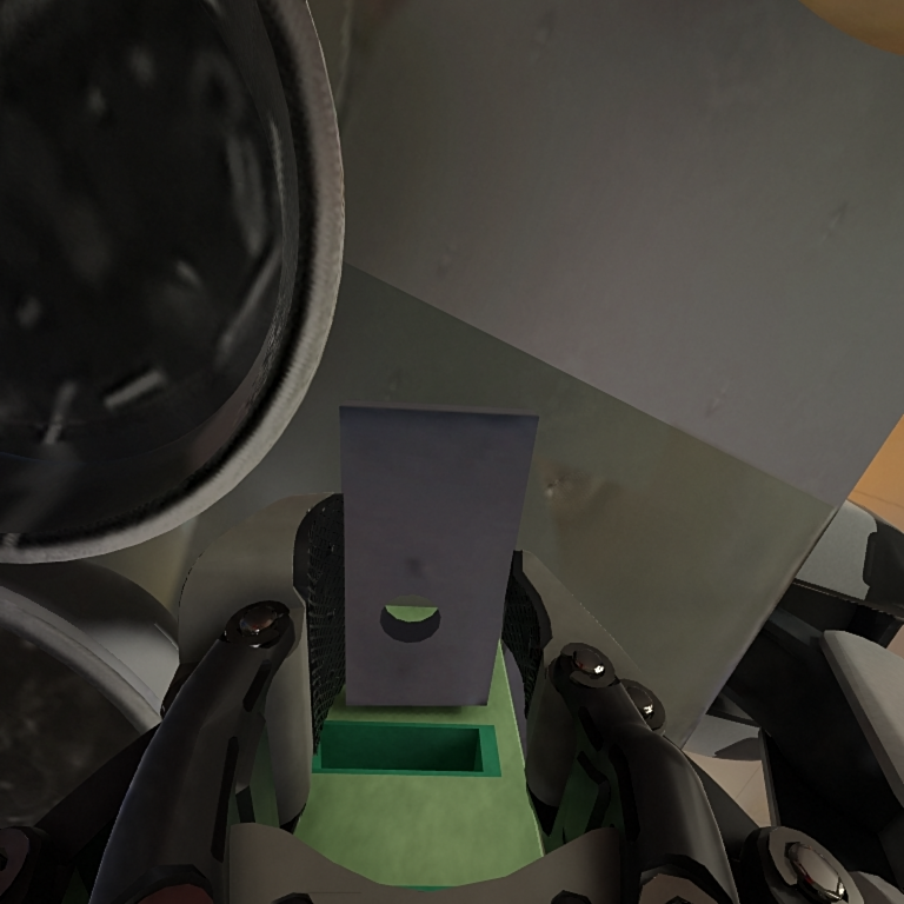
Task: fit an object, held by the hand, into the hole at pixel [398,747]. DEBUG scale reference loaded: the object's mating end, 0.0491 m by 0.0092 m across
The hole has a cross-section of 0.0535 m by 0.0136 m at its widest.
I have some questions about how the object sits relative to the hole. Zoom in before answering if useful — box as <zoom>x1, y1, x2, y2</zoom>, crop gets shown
<zoom>120, 250, 650, 780</zoom>
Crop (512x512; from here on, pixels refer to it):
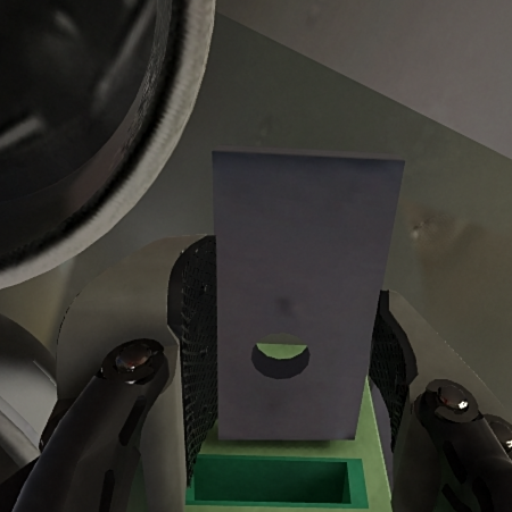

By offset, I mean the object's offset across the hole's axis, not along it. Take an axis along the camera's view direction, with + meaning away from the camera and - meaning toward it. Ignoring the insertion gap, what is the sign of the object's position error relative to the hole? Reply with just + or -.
+

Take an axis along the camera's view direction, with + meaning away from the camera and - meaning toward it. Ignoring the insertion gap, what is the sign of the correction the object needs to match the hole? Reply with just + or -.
-

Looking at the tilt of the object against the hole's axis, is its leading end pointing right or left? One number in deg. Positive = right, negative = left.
1

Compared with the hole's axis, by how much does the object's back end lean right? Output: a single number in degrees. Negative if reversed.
-1

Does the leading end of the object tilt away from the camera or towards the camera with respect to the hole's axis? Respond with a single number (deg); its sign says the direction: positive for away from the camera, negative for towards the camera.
4

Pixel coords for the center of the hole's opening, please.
(268, 479)

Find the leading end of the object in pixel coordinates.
(287, 427)

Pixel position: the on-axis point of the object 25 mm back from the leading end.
(290, 374)

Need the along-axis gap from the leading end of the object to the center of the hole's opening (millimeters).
5.7

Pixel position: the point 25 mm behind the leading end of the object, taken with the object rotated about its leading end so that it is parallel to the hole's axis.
(291, 371)

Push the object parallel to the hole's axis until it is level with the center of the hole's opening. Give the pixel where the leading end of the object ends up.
(287, 439)
